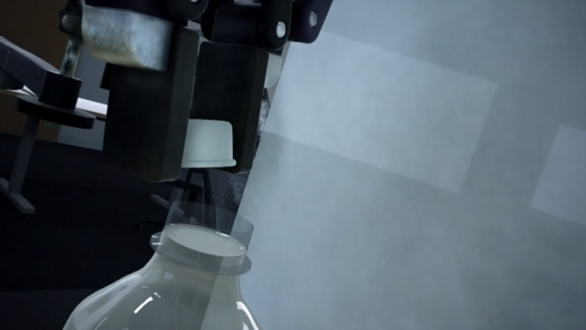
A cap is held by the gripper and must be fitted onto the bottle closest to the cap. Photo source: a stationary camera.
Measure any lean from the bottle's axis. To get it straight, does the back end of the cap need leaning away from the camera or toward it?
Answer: Toward the camera

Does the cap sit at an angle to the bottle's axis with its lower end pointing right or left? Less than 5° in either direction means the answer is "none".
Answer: right

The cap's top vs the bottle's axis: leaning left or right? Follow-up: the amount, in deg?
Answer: left, 16°

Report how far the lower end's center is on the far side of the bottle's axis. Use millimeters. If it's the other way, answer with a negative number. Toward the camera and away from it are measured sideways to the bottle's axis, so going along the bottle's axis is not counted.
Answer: -3.4

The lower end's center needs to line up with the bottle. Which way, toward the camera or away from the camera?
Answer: away
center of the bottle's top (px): [205, 239]
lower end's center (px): [184, 164]
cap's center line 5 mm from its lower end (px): [184, 147]
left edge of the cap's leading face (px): [131, 164]
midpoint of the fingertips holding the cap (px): [180, 169]
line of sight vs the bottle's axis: 74°
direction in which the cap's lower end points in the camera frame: [-0.01, 1.00, 0.05]
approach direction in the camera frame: [-0.31, 0.95, 0.08]
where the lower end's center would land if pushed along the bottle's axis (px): [164, 231]
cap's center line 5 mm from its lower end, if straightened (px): [189, 148]
